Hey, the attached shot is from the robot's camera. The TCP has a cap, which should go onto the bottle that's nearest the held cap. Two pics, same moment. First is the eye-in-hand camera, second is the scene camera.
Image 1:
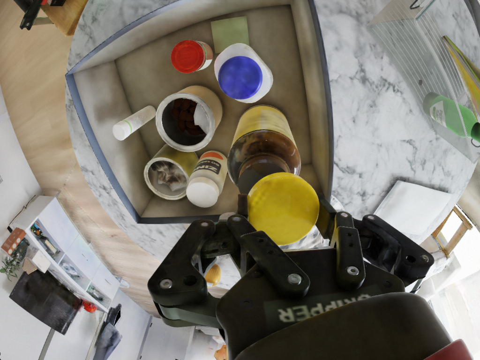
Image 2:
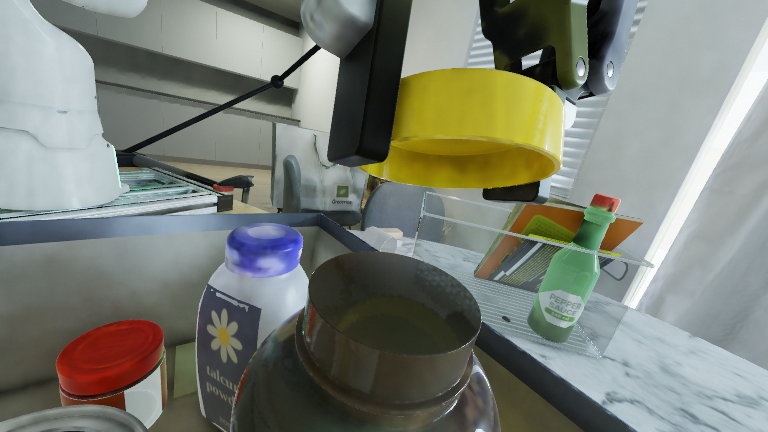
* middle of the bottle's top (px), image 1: [264, 186]
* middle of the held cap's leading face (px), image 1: [280, 206]
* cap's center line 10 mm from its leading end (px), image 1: [282, 211]
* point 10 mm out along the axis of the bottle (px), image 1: [264, 192]
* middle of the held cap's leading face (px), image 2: [449, 171]
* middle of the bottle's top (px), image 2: [396, 287]
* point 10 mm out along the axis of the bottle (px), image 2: [404, 257]
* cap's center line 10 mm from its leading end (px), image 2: [451, 138]
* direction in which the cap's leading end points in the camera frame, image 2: [-0.09, 0.99, -0.06]
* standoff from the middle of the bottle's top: 34.7 mm
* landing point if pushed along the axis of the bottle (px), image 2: [421, 275]
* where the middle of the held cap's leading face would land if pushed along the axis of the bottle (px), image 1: [278, 182]

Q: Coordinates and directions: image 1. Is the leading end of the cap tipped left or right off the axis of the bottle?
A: left

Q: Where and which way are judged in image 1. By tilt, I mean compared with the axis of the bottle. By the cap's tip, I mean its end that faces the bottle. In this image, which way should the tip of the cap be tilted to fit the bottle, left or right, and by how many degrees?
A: Right, 7 degrees

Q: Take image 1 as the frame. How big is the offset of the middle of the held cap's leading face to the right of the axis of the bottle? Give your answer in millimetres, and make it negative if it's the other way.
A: 13.4

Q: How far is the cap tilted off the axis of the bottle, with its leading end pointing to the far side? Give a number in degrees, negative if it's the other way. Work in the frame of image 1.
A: 20

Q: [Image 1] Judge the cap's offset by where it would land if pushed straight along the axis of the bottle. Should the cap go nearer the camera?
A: No

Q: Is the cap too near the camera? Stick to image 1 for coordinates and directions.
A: Yes

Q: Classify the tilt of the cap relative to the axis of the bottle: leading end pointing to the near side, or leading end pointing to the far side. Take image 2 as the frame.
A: near side

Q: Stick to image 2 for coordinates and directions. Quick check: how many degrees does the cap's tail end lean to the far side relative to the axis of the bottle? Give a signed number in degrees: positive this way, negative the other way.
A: 19
